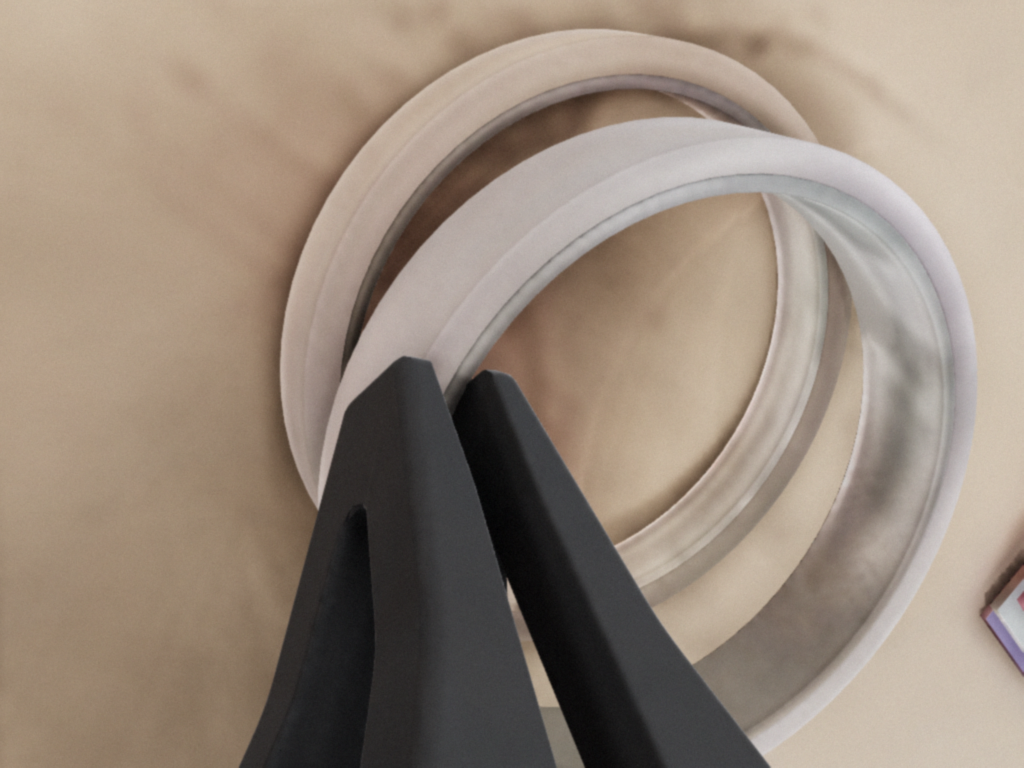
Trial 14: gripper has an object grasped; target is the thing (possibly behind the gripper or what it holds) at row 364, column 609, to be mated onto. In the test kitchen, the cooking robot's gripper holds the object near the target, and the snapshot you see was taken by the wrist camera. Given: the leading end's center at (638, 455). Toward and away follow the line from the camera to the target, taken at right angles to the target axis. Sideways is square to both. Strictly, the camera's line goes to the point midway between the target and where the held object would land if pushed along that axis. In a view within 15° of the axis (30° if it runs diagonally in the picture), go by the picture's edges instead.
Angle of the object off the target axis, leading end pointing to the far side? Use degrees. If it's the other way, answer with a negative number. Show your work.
Leading end at (638, 455)
10 mm back along its center line: (679, 484)
If it were straight, that would be at (680, 484)
The difference has a component of 0.6 px to the near side
At about 5.54 px/mm, that's 0.6 / 5.54 = 0.1 mm
Its rear end leans asin(0.1 / 10) = 1° that way, so its leading end points to the far side
=> 1

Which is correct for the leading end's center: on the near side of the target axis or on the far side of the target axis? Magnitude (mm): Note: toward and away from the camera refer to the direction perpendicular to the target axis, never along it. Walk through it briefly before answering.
Leading end at (638, 455), target at (609, 364)
Gap along the axis ≈ 4.4 mm
Pushed straight on, it lands at (622, 443)
Its miss has a component of 54.9 px to the far side
Scale that way ≈ 5.57 px/mm
Offset = 54.9 / 5.57 = 9.9 mm
=> 9.9 mm to the far side
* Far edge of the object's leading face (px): (823, 573)
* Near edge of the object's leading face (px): (384, 292)
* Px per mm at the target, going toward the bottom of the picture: 7.3
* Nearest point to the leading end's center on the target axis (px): (626, 374)
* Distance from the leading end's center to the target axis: 12.8 mm
